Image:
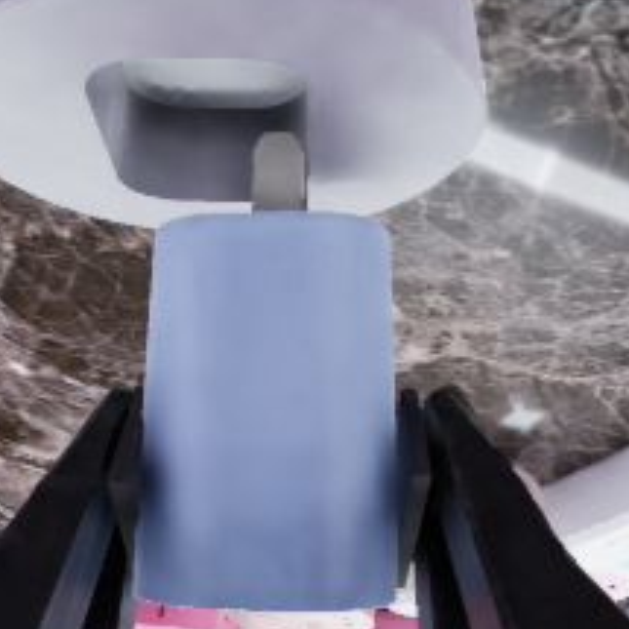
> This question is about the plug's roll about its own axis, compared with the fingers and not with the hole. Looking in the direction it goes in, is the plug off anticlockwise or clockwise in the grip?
anticlockwise

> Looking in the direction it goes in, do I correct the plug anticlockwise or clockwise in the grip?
clockwise

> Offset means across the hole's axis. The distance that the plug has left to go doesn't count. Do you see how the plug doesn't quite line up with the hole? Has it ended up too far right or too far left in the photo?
It's ended up too far right.

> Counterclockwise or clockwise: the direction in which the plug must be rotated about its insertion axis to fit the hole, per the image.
clockwise

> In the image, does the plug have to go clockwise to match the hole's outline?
Yes.
